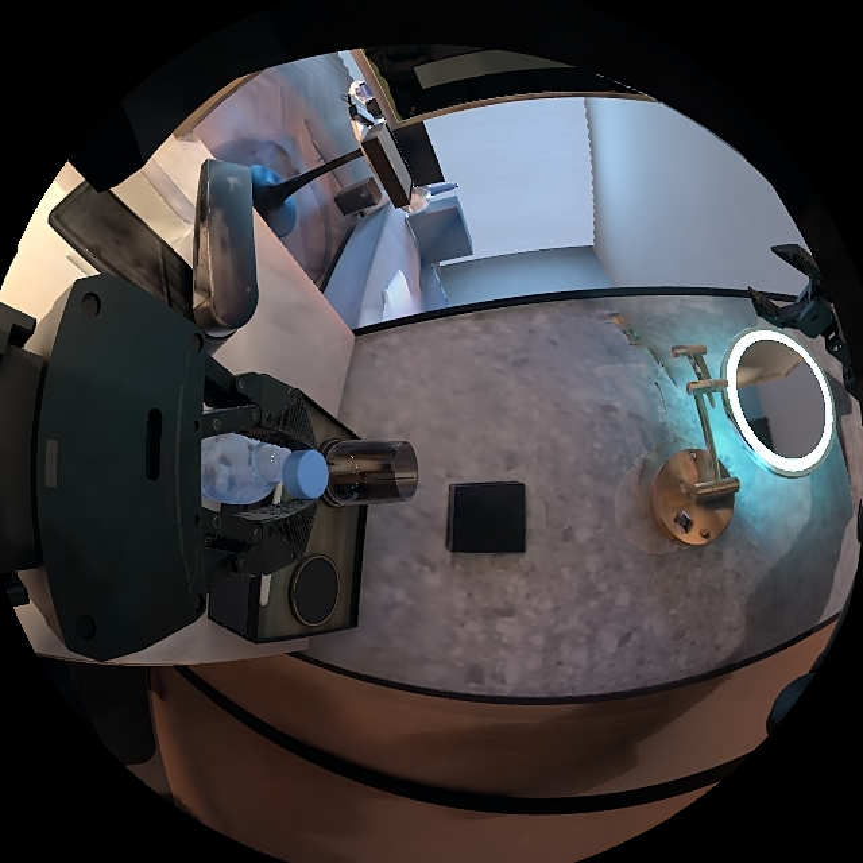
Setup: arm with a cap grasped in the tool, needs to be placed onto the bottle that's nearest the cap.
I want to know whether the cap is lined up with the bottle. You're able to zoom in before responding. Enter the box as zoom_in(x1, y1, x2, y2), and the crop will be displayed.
zoom_in(220, 390, 360, 530)
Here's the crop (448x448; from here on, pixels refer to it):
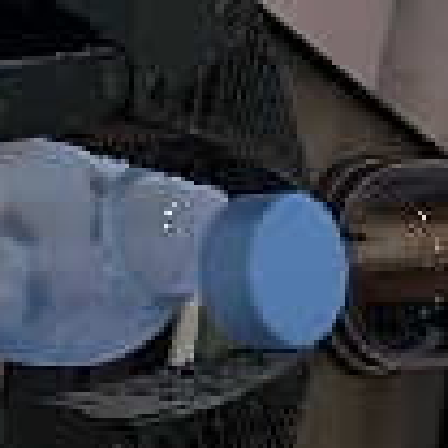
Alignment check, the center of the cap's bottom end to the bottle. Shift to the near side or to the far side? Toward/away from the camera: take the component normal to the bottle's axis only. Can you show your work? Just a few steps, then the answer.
Leading end at x=250, y=271, bottle at x=193, y=231
Gap along the axis ≈ 11.2 mm
Pushed straight on, it lands at x=212, y=271
Its miss has a component of 17.0 px to the far side
Scale that way ≈ 3.39 px/mm
Offset = 17.0 / 3.39 = 5.0 mm
So: Near side
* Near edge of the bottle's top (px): x=148, y=231
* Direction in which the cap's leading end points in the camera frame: [-0.95, 0.08, 0.31]
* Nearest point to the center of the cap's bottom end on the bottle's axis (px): x=231, y=229
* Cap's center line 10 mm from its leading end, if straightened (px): x=287, y=270
